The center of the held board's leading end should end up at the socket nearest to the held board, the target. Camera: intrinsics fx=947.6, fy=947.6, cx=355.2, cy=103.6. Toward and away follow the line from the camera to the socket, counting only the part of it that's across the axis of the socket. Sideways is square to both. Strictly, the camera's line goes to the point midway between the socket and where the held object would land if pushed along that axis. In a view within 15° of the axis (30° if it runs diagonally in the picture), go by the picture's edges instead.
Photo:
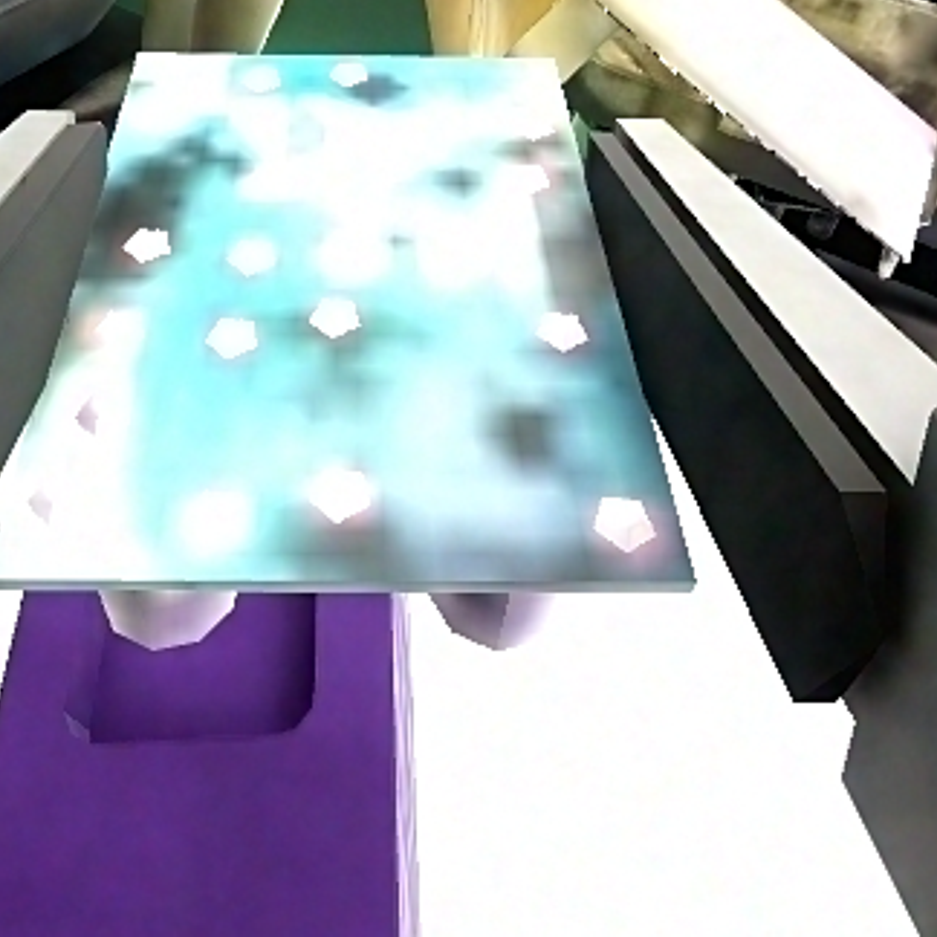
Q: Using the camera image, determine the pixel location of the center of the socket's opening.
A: (204, 554)

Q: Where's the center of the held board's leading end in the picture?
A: (339, 375)

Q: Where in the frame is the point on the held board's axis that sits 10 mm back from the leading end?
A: (340, 304)

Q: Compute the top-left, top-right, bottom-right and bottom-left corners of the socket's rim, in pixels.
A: (120, 414), (323, 400), (313, 737), (57, 744)

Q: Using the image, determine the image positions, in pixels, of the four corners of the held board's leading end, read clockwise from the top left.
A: (188, 188), (501, 194), (572, 663), (89, 654)

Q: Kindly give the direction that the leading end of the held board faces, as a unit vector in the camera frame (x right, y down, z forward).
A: [-0.02, 0.78, 0.63]

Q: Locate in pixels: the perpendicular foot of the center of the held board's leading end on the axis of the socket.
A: (32, 291)

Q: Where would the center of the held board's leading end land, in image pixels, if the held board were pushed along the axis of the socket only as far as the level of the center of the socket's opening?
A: (413, 629)

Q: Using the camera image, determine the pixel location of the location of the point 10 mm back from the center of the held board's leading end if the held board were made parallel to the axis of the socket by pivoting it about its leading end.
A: (322, 314)

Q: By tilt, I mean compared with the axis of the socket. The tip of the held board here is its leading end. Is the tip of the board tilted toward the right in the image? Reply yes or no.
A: no

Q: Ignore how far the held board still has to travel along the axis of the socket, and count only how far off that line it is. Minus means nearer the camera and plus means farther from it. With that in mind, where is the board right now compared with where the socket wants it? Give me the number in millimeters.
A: -26.2 mm
